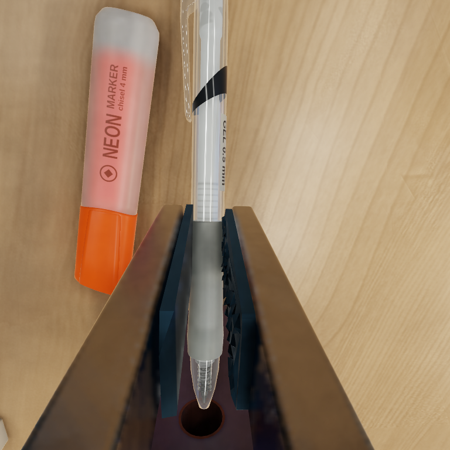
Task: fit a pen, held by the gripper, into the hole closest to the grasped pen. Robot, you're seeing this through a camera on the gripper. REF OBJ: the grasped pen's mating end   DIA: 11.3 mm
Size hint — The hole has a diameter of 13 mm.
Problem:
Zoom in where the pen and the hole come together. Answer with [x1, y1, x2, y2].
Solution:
[90, 260, 280, 450]
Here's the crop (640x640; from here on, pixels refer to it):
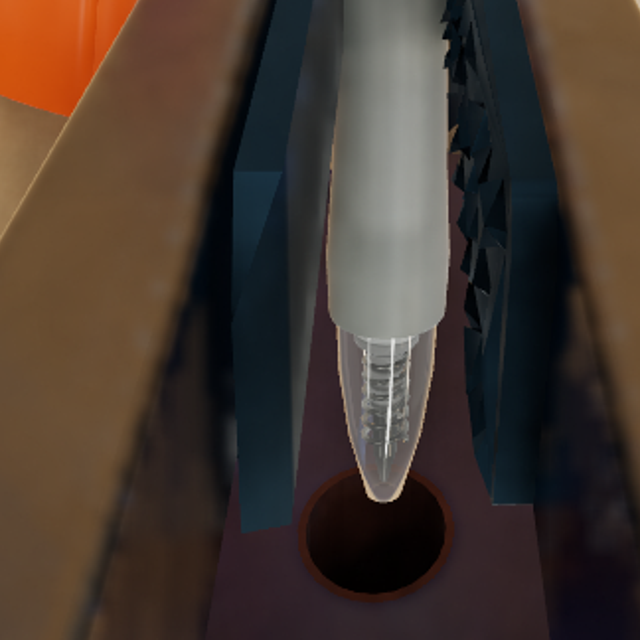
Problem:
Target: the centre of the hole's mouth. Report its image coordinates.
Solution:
[376, 528]
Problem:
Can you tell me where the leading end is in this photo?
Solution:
[383, 491]
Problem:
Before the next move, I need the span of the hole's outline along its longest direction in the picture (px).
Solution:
141 px
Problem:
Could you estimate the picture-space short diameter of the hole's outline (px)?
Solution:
123 px
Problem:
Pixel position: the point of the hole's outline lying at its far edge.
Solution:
[376, 469]
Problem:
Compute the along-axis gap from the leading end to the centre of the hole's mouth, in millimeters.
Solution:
2.1 mm
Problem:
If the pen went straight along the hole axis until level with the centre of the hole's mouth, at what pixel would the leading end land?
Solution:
[383, 508]
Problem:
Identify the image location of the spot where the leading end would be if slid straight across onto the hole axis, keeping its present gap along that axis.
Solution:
[376, 510]
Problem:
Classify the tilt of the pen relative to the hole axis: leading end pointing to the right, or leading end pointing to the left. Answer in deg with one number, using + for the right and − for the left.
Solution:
0
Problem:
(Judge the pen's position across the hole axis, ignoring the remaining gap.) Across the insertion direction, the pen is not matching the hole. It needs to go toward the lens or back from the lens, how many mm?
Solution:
Toward the lens, 2.1 mm.
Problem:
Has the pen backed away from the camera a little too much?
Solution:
Yes
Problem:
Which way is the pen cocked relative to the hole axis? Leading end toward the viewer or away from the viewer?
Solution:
toward
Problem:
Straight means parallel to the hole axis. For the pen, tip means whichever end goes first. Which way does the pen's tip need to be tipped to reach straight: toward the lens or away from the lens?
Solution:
Away from the lens, by 13°.
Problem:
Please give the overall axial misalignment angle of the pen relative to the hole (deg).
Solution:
13°
